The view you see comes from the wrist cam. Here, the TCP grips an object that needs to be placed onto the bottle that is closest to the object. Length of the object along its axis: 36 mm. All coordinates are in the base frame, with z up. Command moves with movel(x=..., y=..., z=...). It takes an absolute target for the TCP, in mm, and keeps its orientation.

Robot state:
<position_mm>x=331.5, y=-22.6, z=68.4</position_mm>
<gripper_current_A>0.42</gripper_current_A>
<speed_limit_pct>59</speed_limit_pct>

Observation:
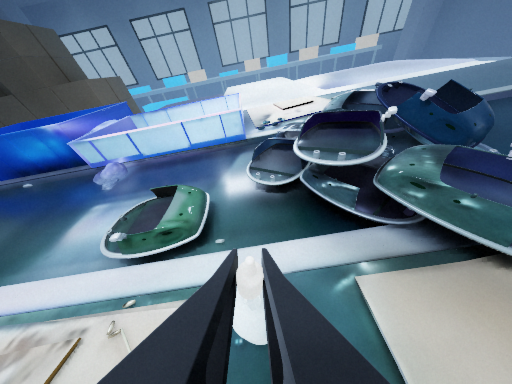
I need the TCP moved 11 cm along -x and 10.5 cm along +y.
movel(x=221.5, y=82.4, z=68.4)

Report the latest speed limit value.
59%
